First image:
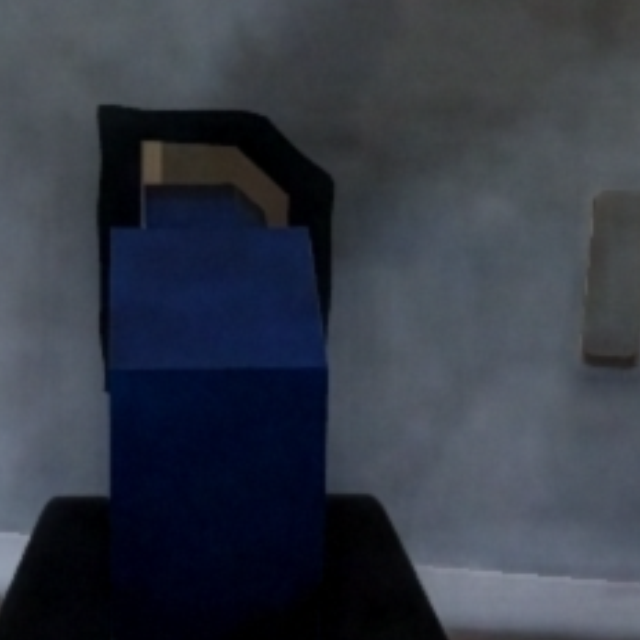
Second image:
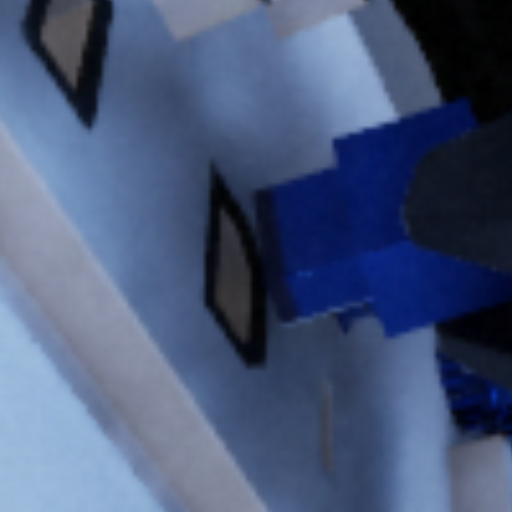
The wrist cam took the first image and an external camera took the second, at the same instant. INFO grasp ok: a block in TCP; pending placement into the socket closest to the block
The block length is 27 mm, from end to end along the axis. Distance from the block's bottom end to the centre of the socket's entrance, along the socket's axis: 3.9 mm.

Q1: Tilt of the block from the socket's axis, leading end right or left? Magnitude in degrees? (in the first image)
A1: 6.3° left
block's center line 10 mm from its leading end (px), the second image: (355,236)
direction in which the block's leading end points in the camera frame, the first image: [-0.01, -0.35, 0.94]
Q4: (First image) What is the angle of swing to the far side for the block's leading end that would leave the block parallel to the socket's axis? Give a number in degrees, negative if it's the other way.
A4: -6.9
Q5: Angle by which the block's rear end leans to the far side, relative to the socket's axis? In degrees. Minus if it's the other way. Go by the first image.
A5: -6.9
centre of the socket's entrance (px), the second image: (238,274)
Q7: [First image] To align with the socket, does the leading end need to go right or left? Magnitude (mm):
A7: 0.2 mm right
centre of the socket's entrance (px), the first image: (213,261)
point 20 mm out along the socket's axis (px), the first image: (180,448)
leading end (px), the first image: (203,295)
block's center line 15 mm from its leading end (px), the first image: (210,418)
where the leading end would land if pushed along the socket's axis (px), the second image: (237,273)
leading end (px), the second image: (269,263)
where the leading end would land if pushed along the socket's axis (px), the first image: (209,262)
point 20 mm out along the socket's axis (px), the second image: (404,217)
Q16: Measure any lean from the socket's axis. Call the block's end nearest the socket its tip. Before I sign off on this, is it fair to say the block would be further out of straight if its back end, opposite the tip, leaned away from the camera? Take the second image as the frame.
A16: Yes
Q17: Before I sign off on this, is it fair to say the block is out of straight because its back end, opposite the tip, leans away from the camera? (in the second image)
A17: Yes
